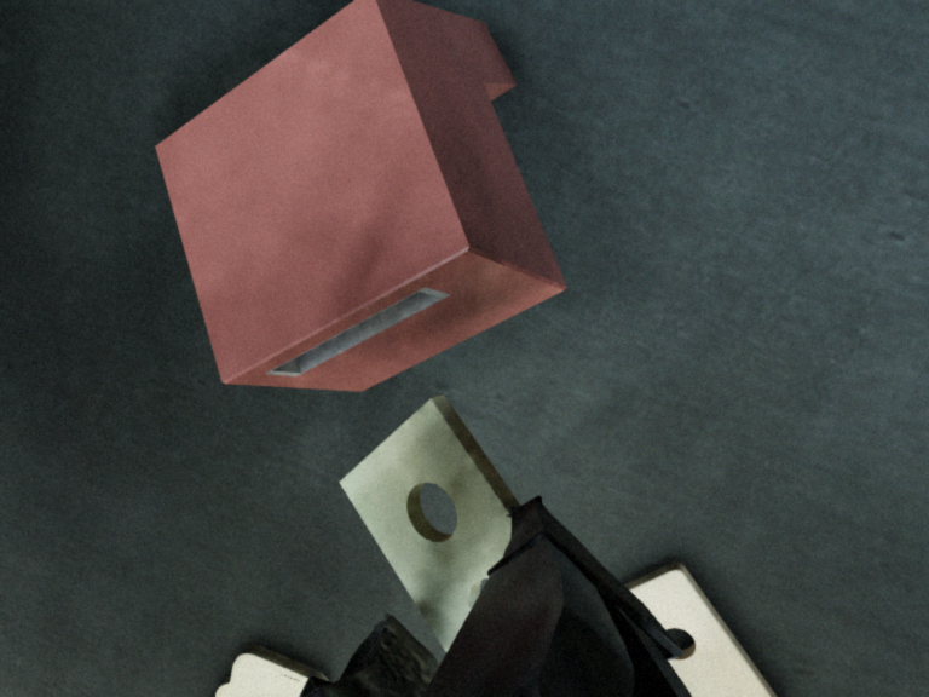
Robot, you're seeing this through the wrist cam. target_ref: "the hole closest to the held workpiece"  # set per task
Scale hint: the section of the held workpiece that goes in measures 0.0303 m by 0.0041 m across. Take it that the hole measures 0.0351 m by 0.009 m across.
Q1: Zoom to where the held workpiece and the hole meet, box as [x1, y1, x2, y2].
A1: [100, 200, 560, 660]
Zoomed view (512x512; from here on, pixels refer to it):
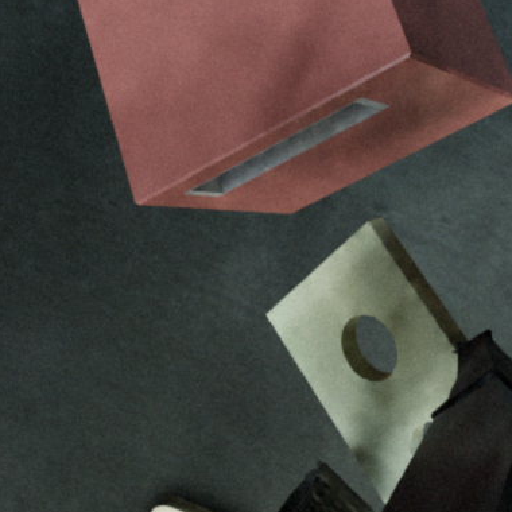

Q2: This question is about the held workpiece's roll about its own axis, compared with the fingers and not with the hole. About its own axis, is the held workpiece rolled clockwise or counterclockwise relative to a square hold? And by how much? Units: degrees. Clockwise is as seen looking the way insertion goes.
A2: Counterclockwise, 13°

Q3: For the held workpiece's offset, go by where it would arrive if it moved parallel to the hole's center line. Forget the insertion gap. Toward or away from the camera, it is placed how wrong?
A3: Too far away from the camera

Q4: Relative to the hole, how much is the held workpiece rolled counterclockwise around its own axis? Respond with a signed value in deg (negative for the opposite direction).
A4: 14

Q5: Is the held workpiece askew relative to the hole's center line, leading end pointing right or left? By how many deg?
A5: Left, 14°

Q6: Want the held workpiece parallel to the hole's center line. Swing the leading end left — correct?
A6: No
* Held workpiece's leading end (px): (321, 266)
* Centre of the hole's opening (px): (284, 150)
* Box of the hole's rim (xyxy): [190, 102, 381, 193]
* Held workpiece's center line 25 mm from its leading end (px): (404, 394)
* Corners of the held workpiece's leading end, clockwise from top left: (264, 314), (367, 220), (382, 214), (280, 307)
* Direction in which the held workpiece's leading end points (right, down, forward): [-0.56, -0.80, 0.22]
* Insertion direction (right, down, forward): [-0.33, -0.91, 0.25]
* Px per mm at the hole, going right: 5.9
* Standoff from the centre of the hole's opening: 21 mm
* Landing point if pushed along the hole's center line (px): (284, 155)
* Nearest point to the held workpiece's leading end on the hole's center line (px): (321, 263)
